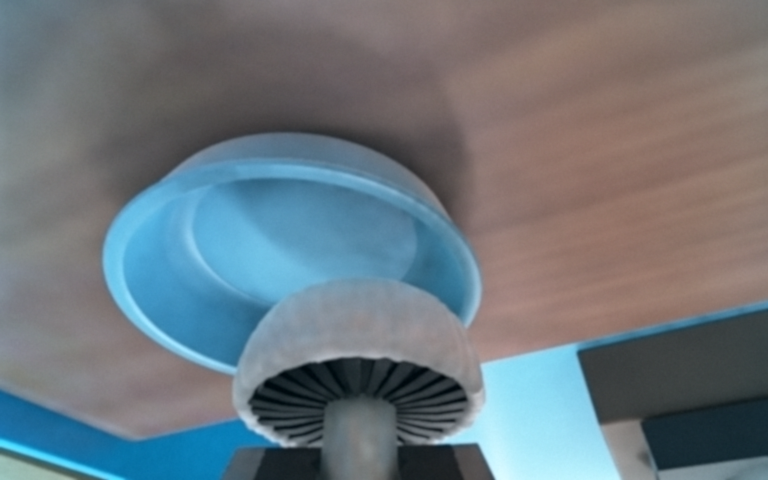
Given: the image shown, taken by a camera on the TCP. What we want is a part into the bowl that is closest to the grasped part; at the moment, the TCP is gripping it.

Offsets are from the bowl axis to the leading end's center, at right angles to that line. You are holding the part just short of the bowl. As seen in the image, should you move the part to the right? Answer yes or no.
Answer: No
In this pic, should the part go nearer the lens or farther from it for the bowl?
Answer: Nearer
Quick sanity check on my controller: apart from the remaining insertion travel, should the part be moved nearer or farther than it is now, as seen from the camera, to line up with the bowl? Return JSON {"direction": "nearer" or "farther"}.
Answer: {"direction": "nearer"}
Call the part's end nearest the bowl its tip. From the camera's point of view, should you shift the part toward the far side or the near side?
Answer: The near side
